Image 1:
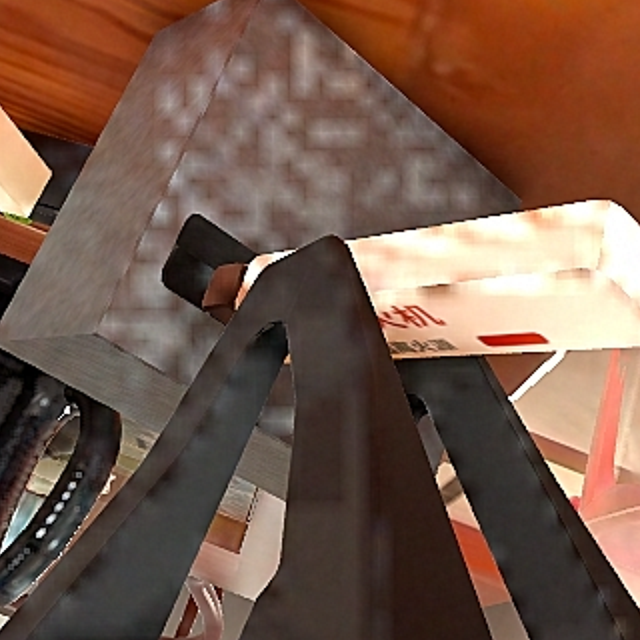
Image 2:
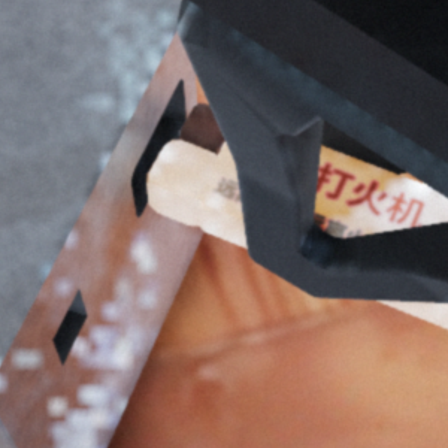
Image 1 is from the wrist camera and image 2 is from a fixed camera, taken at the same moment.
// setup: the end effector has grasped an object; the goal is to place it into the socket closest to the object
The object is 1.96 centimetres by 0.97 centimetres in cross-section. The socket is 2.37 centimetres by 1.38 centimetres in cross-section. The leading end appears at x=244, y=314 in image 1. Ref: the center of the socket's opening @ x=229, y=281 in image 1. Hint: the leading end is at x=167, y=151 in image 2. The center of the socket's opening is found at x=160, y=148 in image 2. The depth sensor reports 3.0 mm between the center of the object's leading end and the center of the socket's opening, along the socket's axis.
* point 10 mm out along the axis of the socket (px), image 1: x=264, y=276
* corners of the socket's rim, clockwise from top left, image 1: x=191, y=208, x=295, y=280, x=266, y=351, x=156, y=281
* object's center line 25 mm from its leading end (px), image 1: x=353, y=303
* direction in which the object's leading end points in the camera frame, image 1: [-0.70, 0.13, 0.70]
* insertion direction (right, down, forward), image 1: [-0.65, 0.12, 0.75]
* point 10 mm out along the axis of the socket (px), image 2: x=213, y=164
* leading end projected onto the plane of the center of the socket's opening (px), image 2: x=150, y=147
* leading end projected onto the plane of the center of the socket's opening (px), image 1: x=233, y=315

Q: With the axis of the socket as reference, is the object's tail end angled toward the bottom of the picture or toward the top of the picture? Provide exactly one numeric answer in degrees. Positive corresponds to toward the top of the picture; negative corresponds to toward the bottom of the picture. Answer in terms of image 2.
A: -5

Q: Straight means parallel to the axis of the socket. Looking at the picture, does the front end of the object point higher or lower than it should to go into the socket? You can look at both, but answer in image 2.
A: higher

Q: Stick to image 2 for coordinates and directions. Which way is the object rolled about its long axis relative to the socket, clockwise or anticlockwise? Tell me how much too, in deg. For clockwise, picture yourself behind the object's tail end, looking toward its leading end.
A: anticlockwise, 1°

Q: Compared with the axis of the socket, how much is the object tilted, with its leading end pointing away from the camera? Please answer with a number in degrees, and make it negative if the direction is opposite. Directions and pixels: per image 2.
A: -1

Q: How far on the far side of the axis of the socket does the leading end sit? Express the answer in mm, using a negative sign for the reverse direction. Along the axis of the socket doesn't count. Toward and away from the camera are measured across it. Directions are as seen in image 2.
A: -5.7

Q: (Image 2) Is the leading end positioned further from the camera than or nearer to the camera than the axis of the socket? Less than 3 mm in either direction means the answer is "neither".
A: nearer

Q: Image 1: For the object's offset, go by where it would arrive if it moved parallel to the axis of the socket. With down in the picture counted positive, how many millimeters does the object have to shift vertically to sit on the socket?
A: -5.7 mm

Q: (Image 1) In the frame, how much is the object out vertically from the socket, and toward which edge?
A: 5.7 mm, toward the bottom edge
